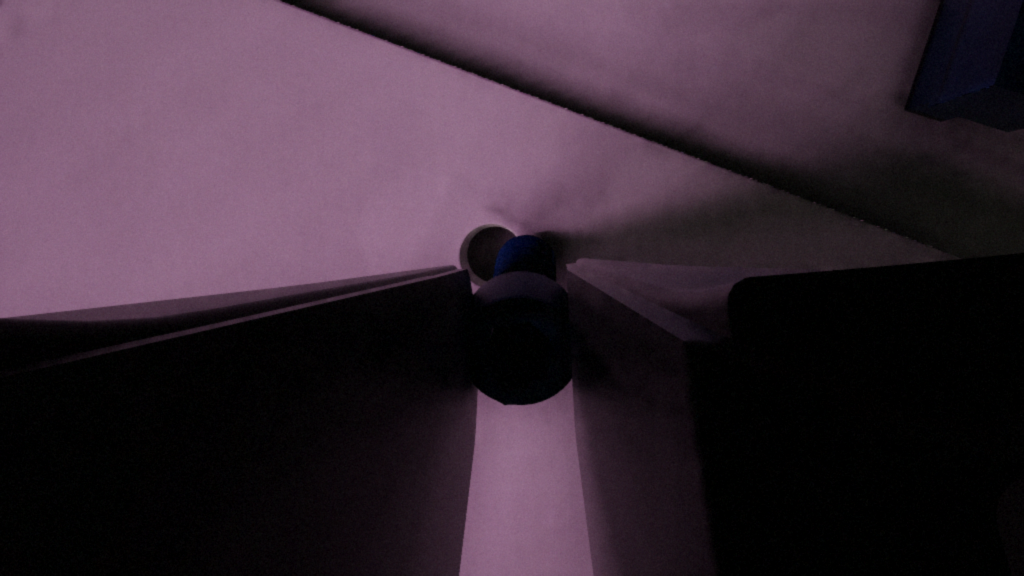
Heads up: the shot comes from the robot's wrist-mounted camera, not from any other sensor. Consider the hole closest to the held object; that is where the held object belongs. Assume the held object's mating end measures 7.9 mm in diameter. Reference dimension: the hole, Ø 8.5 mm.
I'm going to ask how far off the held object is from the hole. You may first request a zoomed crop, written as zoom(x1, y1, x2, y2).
zoom(390, 140, 640, 390)
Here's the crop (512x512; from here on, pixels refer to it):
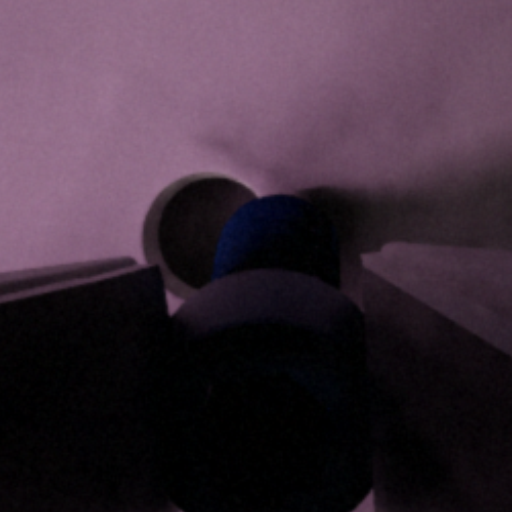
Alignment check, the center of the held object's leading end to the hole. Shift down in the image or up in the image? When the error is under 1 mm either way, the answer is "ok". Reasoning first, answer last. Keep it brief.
Leading end at (278, 249), hole at (208, 238)
Gap along the axis ≈ 3.4 mm
Pushed straight in, it lands at (278, 248)
Its miss has a component of 9.8 px down in the image
Scale that way ≈ 14.88 px/mm
Offset = 9.8 / 14.88 = 0.7 mm
Answer: ok
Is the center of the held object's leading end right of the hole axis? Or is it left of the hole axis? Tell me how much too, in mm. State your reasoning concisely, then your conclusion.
Leading end at (278, 249), hole at (208, 238)
Gap along the axis ≈ 3.4 mm
Pushed straight in, it lands at (278, 248)
Its miss has a component of 70.0 px right
Scale that way ≈ 14.87 px/mm
Offset = 70.0 / 14.87 = 4.7 mm
Answer: Right, 4.7 mm
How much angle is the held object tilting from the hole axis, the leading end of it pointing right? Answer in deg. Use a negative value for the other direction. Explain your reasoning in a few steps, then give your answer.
Leading end at (278, 249)
20 mm back along its center line: (269, 373)
If it were straight, that would be at (280, 259)
The difference has a component of 10.4 px left
At about 18.7 px/mm, that's 10.4 / 18.7 = 0.6 mm
Its rear end leans asin(0.6 / 20) = 2° that way, so its leading end points right
Answer: 2
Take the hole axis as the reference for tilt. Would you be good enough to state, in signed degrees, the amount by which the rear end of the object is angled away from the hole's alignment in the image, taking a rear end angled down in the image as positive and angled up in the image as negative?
+18°
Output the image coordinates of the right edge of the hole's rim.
(273, 238)
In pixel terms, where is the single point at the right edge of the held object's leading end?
(340, 249)
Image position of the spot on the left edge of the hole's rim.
(143, 238)
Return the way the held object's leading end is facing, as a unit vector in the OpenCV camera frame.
[0.04, -0.36, 0.93]
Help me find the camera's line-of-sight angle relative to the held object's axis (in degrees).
20°
